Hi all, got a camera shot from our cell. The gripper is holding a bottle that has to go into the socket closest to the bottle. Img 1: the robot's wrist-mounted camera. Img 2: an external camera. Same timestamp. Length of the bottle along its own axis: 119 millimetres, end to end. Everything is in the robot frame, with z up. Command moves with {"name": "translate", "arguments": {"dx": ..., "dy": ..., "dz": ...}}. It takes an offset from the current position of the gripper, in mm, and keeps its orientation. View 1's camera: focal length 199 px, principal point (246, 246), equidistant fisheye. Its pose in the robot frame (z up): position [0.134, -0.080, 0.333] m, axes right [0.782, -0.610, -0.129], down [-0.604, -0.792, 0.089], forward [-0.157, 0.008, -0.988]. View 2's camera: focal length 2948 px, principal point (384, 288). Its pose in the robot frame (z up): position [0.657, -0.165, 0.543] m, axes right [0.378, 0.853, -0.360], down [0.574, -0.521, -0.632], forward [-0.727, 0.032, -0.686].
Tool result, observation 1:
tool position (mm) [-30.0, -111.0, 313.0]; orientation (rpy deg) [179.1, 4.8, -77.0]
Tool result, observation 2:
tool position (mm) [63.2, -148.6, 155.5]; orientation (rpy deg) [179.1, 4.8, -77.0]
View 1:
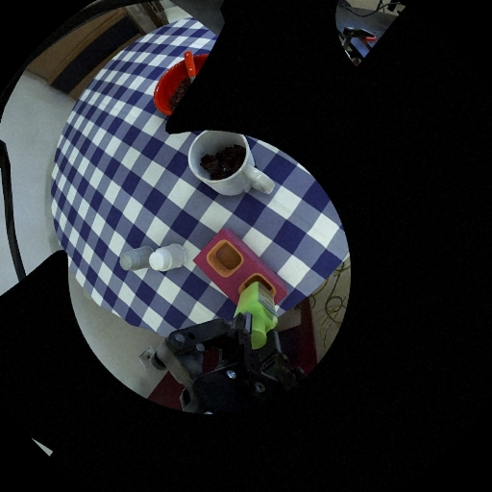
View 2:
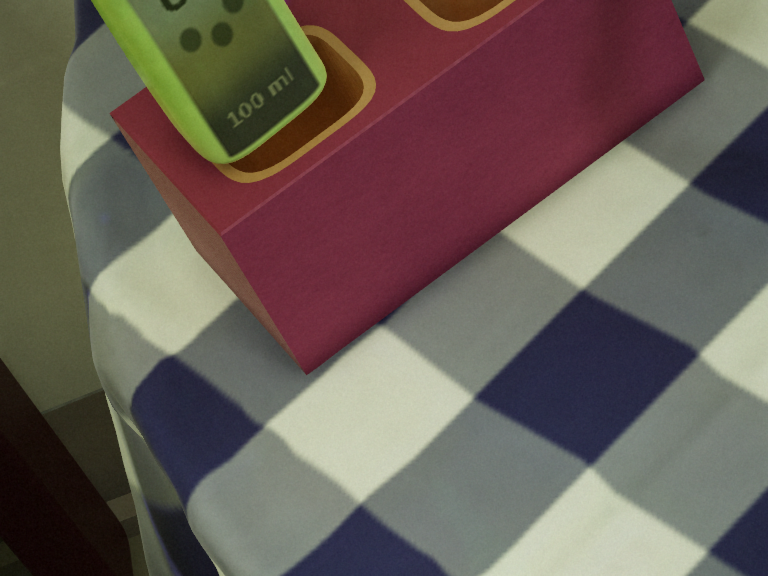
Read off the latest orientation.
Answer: [179.1, 4.8, -77.0]

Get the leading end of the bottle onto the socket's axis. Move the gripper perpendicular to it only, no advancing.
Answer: {"name": "translate", "arguments": {"dx": 5.0, "dy": 5.7, "dz": 0.0}}

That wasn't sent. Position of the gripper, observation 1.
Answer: [-30.0, -111.0, 313.0]
